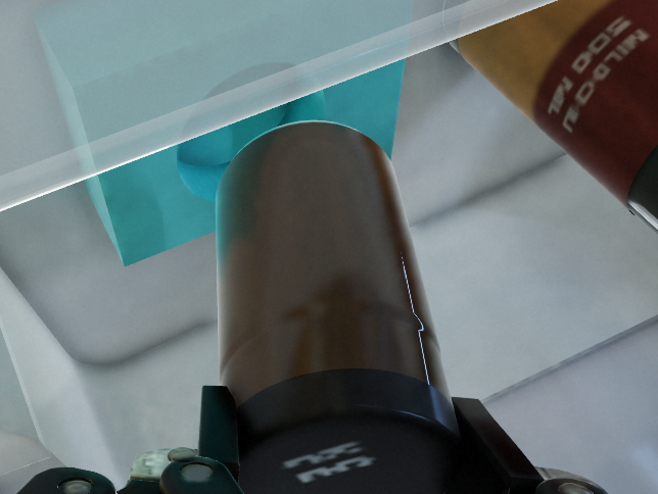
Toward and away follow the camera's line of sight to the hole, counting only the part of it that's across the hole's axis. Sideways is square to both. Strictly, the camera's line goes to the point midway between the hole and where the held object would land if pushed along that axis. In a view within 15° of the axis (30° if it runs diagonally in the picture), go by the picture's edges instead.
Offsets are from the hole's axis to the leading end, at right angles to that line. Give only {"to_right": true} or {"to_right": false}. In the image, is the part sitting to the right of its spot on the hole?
{"to_right": true}
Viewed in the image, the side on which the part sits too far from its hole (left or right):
Right
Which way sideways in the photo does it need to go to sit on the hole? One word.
left
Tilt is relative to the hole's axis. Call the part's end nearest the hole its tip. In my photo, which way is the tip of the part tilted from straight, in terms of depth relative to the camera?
Away from the camera
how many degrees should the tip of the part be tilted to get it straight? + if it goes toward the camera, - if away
+15°
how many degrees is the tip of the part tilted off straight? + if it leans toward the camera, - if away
-15°
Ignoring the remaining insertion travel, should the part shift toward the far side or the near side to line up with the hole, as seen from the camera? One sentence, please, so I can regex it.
It should shift toward the far side.
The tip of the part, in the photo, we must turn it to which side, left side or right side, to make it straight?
left
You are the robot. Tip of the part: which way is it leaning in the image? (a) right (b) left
a
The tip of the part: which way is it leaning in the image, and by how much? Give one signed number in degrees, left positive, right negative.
-18°
